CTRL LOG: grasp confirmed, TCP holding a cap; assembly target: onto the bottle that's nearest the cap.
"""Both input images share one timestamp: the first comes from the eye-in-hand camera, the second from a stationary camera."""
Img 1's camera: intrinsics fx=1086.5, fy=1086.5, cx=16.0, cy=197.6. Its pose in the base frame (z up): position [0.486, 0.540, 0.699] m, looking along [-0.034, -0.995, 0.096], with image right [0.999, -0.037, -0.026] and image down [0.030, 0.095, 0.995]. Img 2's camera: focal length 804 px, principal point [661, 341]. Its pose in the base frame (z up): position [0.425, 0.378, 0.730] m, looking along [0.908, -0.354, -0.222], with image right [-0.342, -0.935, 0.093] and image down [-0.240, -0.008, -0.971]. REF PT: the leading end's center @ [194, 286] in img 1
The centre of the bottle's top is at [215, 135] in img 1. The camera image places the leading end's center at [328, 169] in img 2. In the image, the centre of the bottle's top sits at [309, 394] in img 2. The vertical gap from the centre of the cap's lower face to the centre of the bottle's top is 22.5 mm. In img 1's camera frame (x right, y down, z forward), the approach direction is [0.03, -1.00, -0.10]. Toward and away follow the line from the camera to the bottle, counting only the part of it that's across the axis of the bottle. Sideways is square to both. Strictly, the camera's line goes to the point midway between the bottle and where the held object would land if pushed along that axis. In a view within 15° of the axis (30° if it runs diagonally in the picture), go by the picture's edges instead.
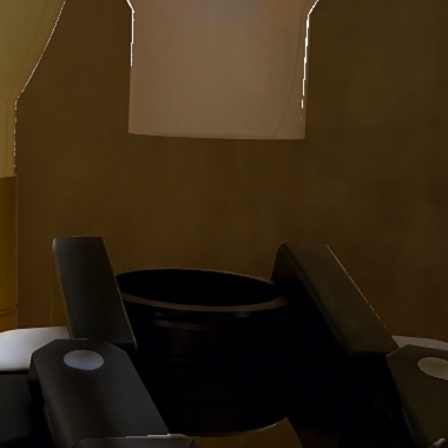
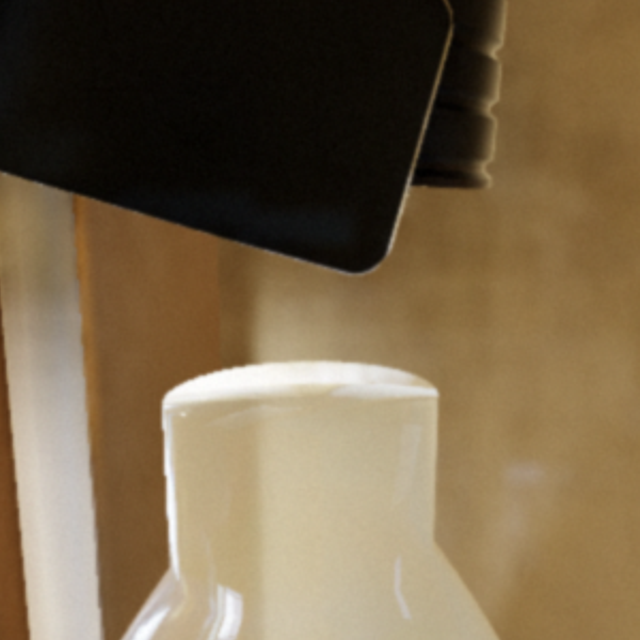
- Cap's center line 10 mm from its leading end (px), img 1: [190, 351]
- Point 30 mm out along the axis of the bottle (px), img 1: [206, 339]
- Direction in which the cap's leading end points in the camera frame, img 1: [0.03, -0.99, -0.14]
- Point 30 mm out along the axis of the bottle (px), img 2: [307, 83]
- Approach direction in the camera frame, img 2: [-0.09, 0.97, 0.22]
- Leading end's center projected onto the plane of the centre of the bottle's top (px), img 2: [328, 399]
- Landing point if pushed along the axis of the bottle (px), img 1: [200, 134]
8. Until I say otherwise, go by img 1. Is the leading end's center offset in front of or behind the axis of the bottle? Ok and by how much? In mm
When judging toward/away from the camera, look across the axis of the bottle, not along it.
1.5 mm behind
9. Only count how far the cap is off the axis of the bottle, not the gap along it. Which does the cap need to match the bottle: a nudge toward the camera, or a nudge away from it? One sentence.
It needs a nudge toward the camera.
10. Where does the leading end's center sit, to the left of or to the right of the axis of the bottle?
Left
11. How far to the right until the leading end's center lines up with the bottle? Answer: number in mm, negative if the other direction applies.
+2.1
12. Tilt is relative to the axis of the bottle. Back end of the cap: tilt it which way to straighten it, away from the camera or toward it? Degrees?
Toward the camera, 2°
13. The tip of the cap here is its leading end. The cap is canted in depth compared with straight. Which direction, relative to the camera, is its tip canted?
Toward the camera
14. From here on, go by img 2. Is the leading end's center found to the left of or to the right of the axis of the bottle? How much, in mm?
1.7 mm right
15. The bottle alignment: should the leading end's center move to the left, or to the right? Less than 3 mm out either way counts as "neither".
neither
